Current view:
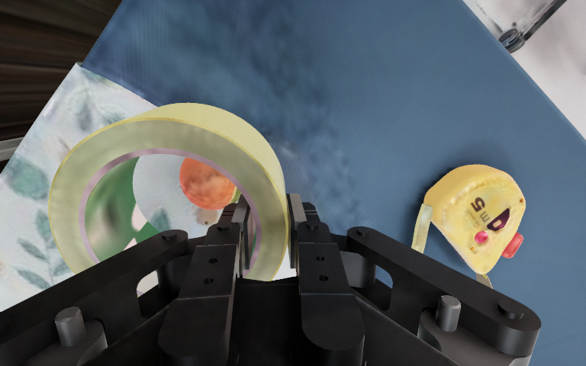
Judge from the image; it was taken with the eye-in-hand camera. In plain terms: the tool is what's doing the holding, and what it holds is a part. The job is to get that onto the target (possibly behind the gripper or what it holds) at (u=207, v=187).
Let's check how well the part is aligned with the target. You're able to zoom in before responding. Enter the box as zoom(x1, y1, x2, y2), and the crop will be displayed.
zoom(110, 56, 420, 366)
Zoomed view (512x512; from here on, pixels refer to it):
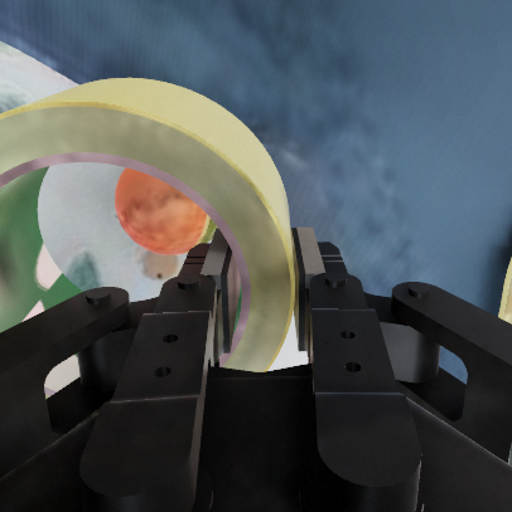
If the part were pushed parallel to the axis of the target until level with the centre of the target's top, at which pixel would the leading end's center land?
(157, 209)
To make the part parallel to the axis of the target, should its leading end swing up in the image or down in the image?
down
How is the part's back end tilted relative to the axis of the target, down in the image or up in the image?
down
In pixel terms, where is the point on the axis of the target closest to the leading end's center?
(149, 234)
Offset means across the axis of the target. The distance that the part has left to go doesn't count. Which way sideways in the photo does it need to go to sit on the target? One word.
right
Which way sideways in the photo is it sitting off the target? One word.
left
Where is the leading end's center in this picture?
(145, 225)
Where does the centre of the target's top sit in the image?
(161, 217)
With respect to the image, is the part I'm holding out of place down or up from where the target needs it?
up
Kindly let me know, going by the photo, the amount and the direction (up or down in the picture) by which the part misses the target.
Up, 3.4 mm
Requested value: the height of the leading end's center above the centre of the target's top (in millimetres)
19.9 mm
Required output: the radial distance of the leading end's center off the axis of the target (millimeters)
3.6 mm
